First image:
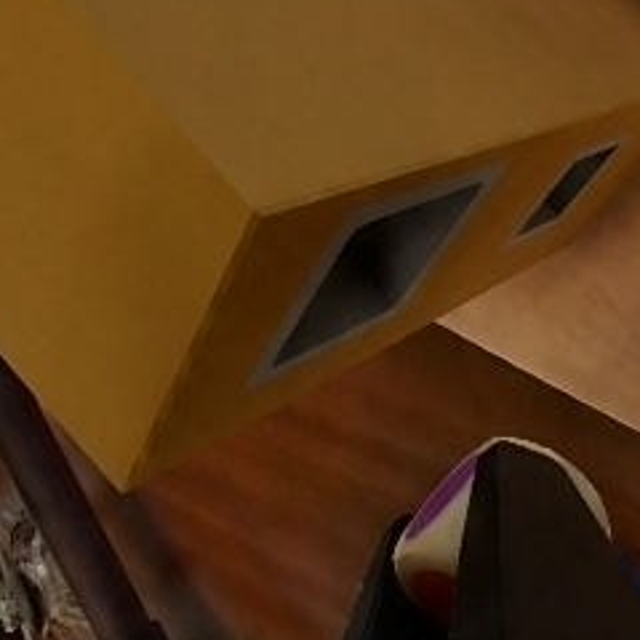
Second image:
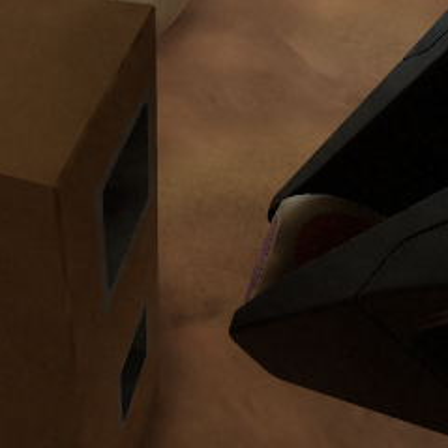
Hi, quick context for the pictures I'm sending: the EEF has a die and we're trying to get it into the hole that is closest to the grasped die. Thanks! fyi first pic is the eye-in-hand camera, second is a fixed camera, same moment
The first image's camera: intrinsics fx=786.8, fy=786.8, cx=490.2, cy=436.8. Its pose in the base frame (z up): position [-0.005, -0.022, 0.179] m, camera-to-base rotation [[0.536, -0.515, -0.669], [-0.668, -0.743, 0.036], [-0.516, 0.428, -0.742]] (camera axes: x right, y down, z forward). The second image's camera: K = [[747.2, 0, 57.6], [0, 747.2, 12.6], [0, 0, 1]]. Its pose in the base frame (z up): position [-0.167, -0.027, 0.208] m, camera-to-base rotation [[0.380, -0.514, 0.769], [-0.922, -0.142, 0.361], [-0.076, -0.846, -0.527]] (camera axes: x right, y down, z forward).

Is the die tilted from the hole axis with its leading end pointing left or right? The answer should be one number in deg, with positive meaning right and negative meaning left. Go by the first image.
-6
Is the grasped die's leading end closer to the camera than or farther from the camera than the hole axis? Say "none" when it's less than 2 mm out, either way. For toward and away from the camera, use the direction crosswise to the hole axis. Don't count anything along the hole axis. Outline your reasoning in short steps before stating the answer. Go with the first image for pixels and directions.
The first image: leading end at (443, 494), hole at (378, 274)
The second image: leading end at (260, 258), hole at (128, 194)
Let g be the gap along the axis, d the offset away from the first image's camera, and s the offset to the right in the first image
s ≈ -12.9 mm
In the first image it looks 26.4 mm out along the axis: 0.96 g + 0.28 d + 0.02 s = 26.4
In the second image it looks 5.0 mm across the axis (down is positive): 1.0 d - 0.06 s = 5.0
Solving: g = 26.5 mm, d = 4.2 mm
Answer: farther
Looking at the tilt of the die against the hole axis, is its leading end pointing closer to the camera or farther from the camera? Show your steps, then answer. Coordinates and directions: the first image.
If it were straight, the die would be seen about 89° from end-on
It's seen about 99° from end-on
Its rear end leans 99 - 89 = 10° farther from the camera, so its leading end points closer to the camera
Answer: closer
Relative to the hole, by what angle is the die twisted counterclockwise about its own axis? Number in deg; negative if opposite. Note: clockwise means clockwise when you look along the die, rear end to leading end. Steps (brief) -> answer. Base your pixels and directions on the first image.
Across its leading end, its midline runs from (398, 555) to (483, 440)
Matched to the hole, that would run from (407, 549) to (474, 448)
So it's rolled about 14° counterclockwise
Answer: 14
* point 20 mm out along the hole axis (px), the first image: (482, 389)
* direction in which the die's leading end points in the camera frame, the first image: [-0.74, -0.66, -0.14]
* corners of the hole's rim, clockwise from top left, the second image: (147, 97), (148, 195), (108, 295), (101, 192)
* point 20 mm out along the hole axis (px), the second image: (233, 219)
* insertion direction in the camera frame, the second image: [-0.92, -0.14, 0.36]
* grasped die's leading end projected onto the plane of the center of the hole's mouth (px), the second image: (105, 218)
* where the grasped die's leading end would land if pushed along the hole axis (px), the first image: (310, 346)
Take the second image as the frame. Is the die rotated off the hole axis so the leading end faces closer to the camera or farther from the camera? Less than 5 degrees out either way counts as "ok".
closer
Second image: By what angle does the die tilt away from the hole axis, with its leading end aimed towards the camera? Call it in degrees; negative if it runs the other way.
7
